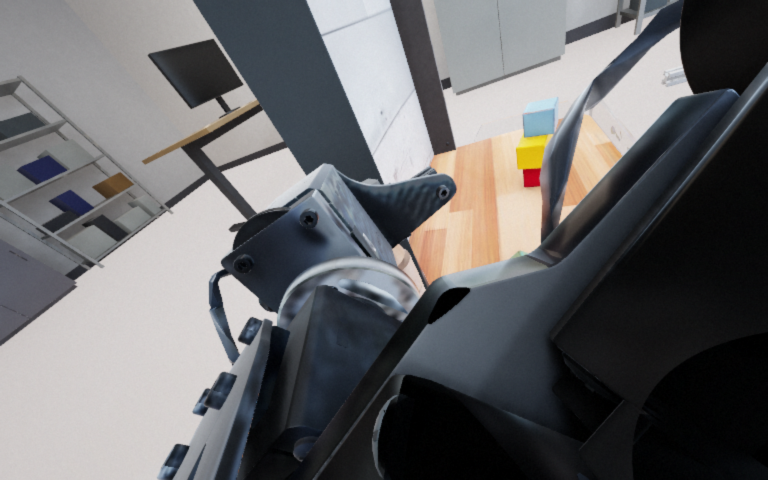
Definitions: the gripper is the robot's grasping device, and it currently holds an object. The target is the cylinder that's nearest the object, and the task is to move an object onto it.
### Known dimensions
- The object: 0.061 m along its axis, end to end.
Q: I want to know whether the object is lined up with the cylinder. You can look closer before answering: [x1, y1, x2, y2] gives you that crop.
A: [330, 200, 430, 300]
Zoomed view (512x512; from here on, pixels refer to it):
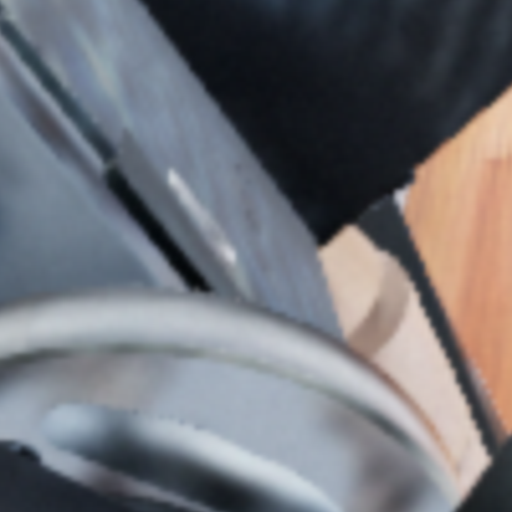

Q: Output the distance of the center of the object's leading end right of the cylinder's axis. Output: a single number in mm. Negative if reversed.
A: -0.1

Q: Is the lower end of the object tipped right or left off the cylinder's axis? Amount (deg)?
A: 7° right

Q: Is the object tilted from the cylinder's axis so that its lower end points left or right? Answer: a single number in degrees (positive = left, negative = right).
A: -7
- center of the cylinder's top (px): [317, 313]
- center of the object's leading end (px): [308, 299]
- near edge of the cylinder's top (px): [350, 374]
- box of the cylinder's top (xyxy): [228, 243, 409, 389]
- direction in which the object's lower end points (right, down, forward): [0.49, 0.66, 0.57]
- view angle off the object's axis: 51°
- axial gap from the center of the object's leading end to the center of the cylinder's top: 3.4 mm
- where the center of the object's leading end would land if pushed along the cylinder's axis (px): [317, 314]
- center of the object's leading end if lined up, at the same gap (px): [309, 298]
